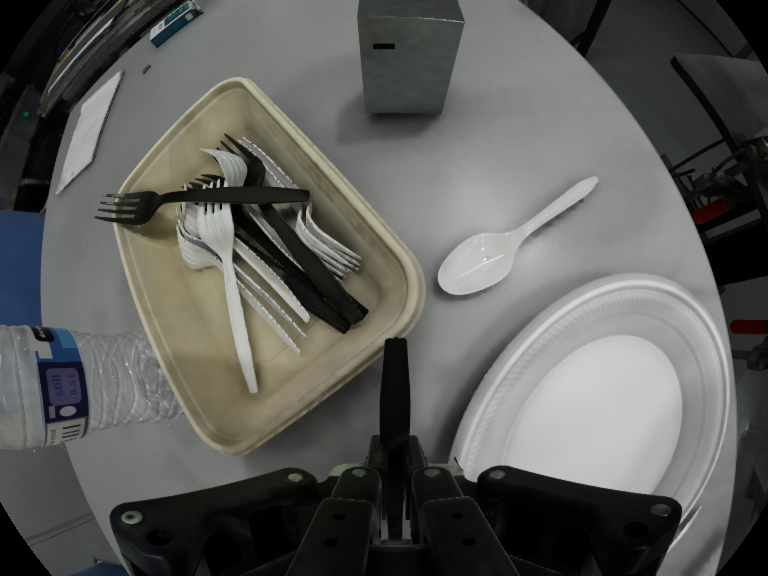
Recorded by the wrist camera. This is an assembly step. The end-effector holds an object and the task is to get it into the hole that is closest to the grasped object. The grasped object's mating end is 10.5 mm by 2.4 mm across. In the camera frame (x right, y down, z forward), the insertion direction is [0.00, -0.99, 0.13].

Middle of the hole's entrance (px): [383, 46]
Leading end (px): [395, 336]
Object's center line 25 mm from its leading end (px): [396, 400]
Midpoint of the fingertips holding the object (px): [394, 455]
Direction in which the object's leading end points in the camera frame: [-0.02, -1.00, -0.08]
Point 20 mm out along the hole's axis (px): [383, 67]
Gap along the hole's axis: 151 mm
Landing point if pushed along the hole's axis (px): [391, 42]
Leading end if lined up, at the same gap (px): [384, 336]
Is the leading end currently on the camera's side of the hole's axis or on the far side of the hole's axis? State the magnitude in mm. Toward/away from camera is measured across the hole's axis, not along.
Camera's side, 3 mm
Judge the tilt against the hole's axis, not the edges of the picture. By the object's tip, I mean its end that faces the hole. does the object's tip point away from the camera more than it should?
no
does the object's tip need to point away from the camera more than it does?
yes
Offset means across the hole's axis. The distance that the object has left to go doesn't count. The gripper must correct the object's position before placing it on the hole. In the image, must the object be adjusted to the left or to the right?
To the left
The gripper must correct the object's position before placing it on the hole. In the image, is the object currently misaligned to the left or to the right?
To the right
